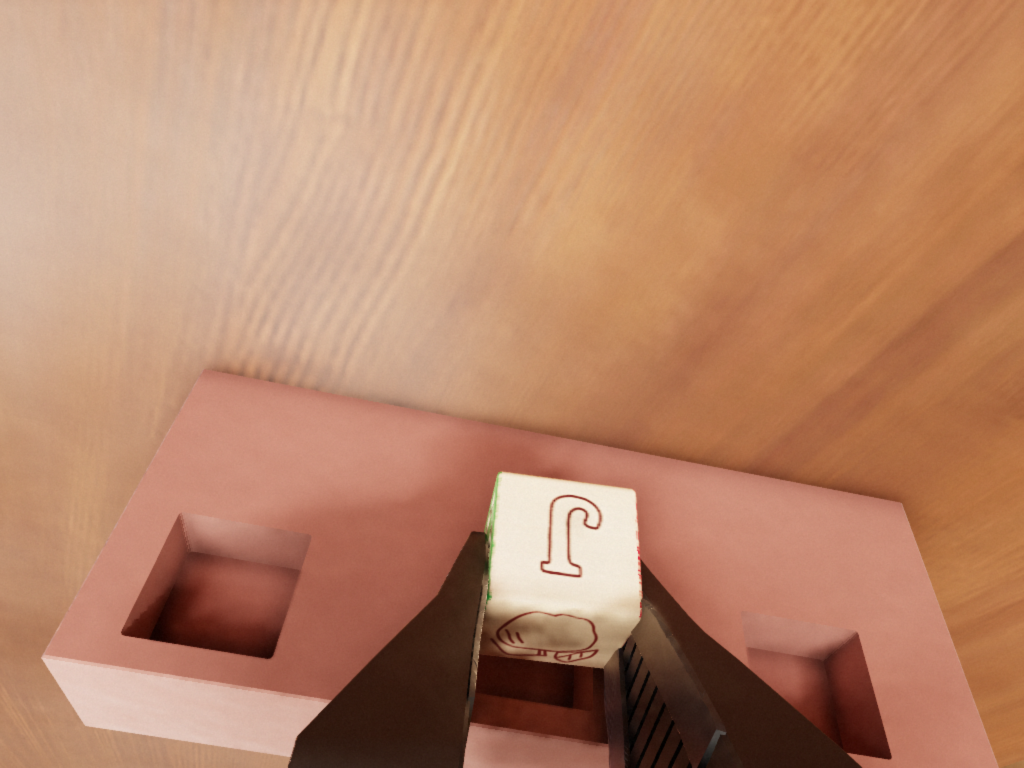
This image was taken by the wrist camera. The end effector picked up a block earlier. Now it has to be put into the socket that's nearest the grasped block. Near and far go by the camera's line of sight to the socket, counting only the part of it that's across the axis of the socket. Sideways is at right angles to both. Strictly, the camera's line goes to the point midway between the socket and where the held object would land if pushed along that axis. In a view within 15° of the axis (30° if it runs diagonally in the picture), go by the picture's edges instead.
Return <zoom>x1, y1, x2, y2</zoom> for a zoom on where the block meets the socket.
<zoom>350, 440, 660, 750</zoom>
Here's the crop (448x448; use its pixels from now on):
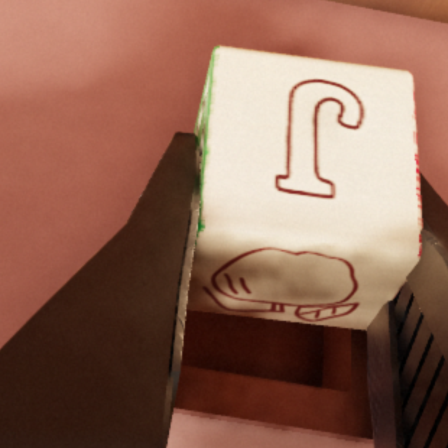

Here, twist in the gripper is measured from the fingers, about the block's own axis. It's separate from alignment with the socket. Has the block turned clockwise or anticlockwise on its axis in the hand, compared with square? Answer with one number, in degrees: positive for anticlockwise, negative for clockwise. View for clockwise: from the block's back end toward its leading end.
+1

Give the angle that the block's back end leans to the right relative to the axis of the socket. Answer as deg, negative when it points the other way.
-1

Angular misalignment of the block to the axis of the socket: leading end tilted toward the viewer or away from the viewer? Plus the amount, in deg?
4 degrees away

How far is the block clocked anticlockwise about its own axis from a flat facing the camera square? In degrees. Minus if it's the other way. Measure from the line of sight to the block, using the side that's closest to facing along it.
+19

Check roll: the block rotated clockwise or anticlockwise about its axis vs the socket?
Anticlockwise

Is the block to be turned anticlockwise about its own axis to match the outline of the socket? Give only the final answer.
No

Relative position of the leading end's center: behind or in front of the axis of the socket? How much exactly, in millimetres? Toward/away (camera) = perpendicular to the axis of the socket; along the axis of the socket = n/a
7 mm behind
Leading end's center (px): (277, 230)
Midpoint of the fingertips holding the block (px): (289, 177)
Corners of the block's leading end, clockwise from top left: (191, 136), (367, 159), (371, 334), (174, 311)
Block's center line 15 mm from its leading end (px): (294, 188)
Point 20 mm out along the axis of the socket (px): (284, 217)
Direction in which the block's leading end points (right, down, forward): [-0.14, 0.64, 0.75]
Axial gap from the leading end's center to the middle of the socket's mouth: 4 mm
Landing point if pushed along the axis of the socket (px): (272, 241)
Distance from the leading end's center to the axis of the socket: 7 mm
